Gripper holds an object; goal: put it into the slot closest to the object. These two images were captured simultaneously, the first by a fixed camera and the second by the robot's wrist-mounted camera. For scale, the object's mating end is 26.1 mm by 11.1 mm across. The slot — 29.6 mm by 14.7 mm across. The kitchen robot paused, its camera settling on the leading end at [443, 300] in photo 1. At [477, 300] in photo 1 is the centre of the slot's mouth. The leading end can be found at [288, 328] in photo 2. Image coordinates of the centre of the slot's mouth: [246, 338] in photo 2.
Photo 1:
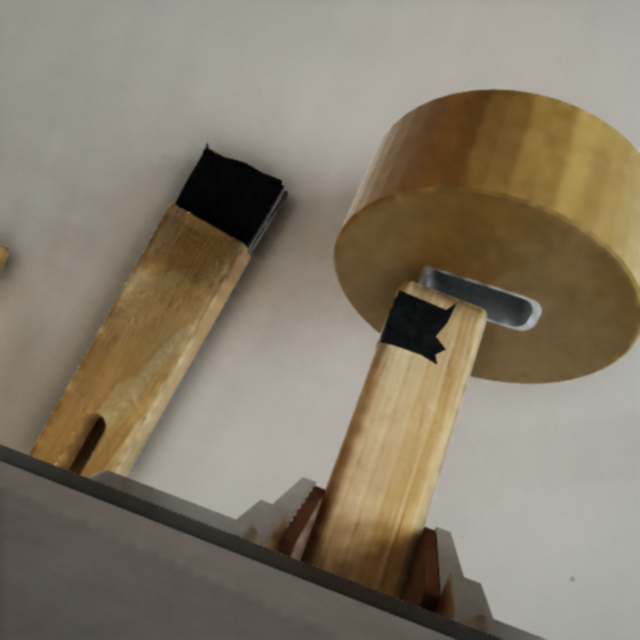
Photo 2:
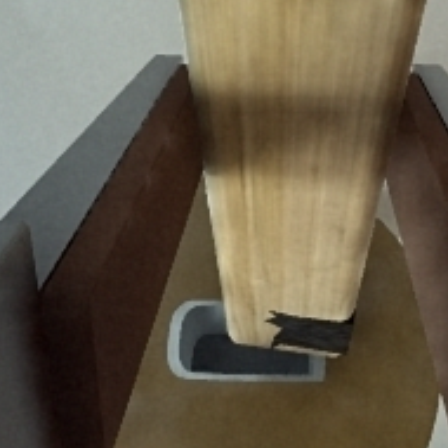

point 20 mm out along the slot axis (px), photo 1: [459, 359]
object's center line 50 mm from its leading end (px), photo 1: [388, 465]
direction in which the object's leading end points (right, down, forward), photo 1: [0.34, -0.85, 0.40]
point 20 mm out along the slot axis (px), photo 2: [242, 310]
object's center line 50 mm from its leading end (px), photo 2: [292, 205]
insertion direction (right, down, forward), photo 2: [-0.03, 0.59, 0.80]
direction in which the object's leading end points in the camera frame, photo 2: [-0.03, 0.68, 0.73]
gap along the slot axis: 2.4 mm
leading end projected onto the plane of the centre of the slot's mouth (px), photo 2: [287, 331]
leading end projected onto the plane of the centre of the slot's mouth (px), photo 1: [445, 293]

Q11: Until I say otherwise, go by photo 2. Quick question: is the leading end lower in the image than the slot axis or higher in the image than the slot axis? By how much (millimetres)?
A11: higher, 1.4 mm

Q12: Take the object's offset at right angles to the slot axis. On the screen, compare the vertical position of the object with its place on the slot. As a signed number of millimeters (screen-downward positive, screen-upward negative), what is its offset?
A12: -1.4 mm

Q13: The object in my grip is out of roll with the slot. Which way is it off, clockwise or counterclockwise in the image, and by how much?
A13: Clockwise, by 7°.

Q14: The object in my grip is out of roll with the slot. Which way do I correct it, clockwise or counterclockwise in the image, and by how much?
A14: Counterclockwise, by 7°.

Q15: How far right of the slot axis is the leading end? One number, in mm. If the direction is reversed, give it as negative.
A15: 9.0

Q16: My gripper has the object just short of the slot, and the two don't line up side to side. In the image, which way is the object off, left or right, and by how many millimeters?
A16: Right, 9.0 mm

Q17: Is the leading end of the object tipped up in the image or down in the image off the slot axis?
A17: down

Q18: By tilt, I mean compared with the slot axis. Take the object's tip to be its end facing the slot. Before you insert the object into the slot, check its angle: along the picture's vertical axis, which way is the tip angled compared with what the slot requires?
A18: Down

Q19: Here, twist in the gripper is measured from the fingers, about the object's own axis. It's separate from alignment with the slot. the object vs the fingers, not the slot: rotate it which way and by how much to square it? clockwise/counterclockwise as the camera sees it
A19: counterclockwise, 6°

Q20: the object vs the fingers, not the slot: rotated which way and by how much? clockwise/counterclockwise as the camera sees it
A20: clockwise, 6°

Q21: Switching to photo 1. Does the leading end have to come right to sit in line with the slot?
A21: yes

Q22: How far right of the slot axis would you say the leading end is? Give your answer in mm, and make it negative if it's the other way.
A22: -9.1

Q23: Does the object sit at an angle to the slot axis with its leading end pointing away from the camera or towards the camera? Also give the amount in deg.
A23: towards, 6°
